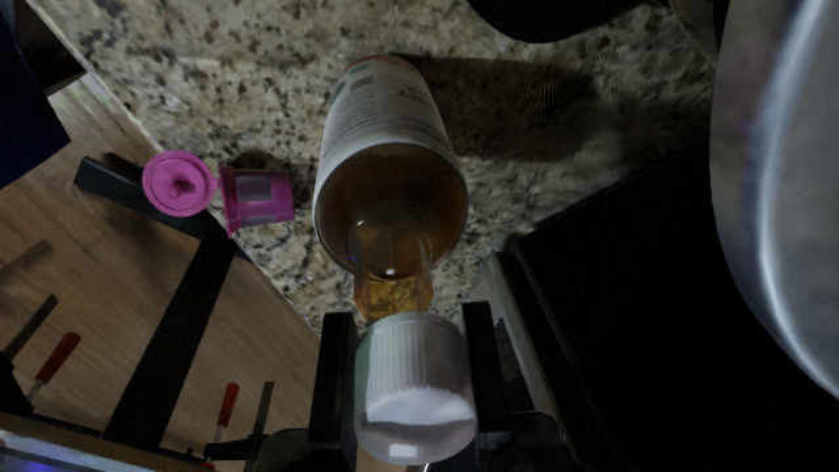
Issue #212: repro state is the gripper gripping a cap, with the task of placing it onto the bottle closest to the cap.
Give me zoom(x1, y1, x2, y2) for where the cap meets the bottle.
zoom(290, 160, 570, 440)
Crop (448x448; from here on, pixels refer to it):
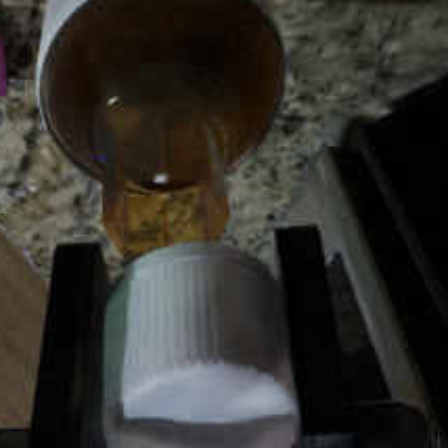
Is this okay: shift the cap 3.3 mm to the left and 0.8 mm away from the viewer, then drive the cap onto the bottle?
No. Tilt the cap's rear end 2° toward the viewer, pivoting on its leading end. Then make that move, and push it straight on.
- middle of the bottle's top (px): (166, 220)
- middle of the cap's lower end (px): (193, 306)
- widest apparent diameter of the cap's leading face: 175 px
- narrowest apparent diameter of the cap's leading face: 121 px
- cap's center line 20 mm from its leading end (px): (204, 406)
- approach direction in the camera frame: [-0.10, -0.53, 0.84]
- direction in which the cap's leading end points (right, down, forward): [-0.10, -0.57, 0.82]
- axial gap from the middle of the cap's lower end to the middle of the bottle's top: 24.6 mm
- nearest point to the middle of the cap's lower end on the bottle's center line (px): (174, 311)
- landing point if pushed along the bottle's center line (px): (183, 215)
